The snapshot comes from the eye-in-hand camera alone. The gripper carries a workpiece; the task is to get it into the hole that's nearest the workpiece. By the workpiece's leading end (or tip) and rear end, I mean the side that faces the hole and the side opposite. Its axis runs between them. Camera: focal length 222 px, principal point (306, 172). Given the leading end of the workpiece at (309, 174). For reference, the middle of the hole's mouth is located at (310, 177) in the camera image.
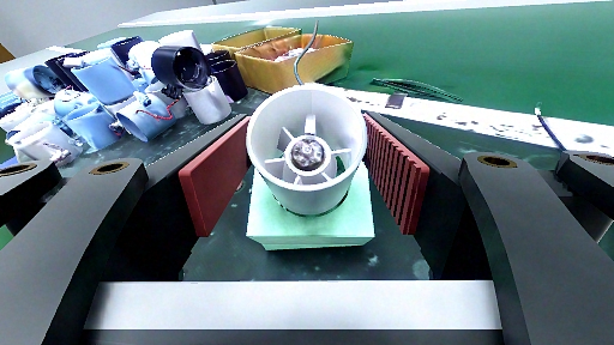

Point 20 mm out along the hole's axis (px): (308, 164)
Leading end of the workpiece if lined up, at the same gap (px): (310, 175)
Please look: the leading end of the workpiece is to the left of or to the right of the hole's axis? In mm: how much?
0.6 mm left
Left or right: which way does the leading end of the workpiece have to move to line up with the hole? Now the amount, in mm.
0.6 mm right
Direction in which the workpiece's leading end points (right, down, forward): [0.03, 0.37, 0.93]
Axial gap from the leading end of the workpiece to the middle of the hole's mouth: 3.5 mm
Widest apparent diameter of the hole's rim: 81 px
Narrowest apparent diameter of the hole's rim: 74 px
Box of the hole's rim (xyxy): [270, 143, 350, 217]
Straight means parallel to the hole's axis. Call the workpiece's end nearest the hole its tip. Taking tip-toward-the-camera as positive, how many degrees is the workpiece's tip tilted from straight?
-3 degrees
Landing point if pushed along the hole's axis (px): (309, 176)
